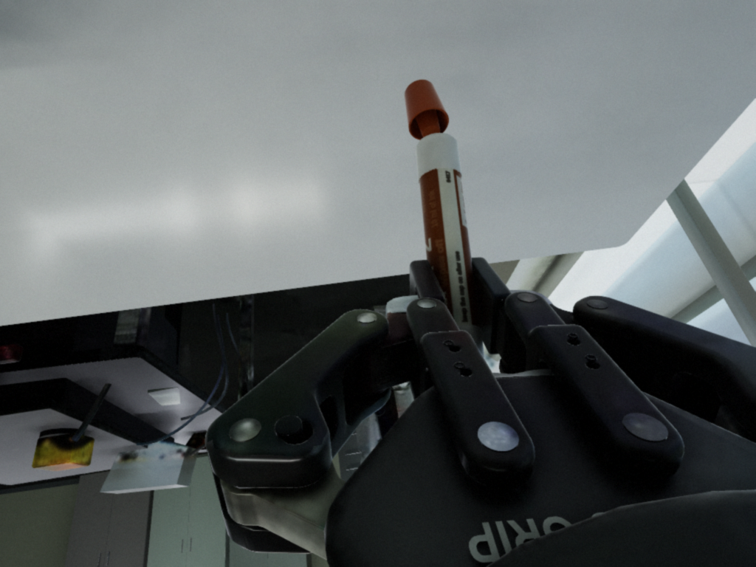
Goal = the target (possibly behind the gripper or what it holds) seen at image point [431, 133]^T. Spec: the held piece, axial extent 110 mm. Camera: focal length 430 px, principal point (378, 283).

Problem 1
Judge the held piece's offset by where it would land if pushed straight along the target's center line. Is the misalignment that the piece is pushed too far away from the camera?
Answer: No
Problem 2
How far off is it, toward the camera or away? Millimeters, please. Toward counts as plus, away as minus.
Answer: +8 mm
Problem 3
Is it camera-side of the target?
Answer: Yes.
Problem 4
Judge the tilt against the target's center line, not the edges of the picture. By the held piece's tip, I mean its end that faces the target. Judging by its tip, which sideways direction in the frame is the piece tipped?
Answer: Right
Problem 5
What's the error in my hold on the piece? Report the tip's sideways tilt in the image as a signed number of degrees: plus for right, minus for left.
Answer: 8°
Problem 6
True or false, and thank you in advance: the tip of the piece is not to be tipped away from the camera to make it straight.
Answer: False
